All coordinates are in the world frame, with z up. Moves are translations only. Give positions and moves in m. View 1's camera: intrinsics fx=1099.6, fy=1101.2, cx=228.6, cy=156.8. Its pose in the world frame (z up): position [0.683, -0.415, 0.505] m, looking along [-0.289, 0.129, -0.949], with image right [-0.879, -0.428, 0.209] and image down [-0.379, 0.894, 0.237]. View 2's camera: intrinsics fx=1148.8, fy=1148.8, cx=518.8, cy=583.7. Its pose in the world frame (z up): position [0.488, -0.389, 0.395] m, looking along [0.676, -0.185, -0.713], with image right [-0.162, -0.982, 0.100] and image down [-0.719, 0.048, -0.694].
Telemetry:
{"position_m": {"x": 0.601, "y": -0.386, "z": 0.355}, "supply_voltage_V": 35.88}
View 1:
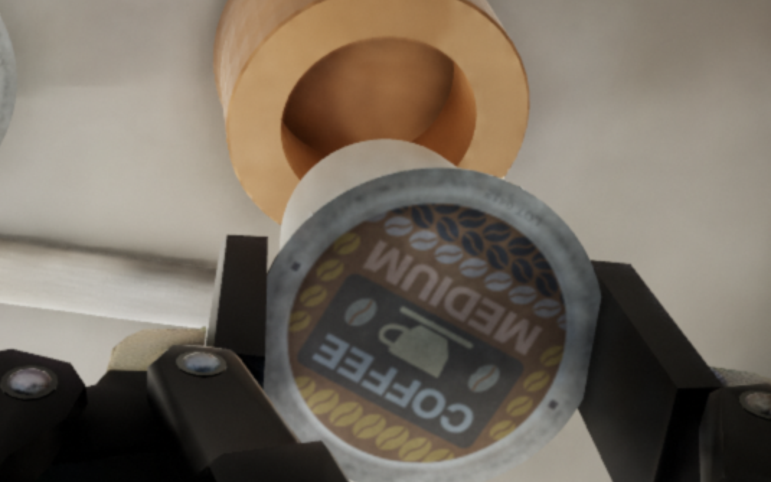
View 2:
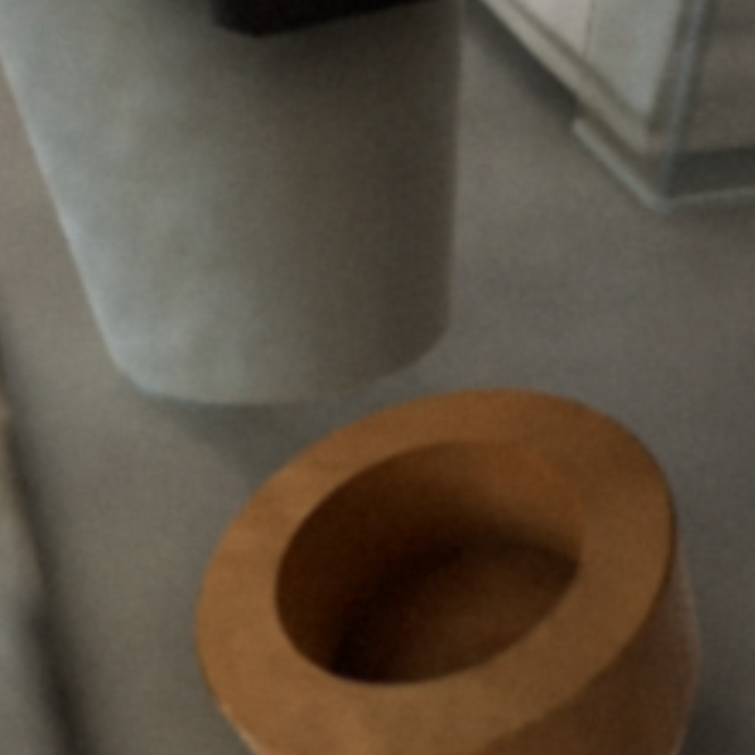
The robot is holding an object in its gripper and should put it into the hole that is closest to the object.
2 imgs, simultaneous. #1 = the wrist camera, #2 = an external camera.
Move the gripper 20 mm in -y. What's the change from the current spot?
{"x": 0.000, "y": -0.020, "z": 0.000}

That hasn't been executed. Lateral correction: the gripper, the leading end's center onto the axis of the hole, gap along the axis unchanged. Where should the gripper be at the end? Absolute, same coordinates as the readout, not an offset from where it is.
{"x": 0.597, "y": -0.391, "z": 0.357}
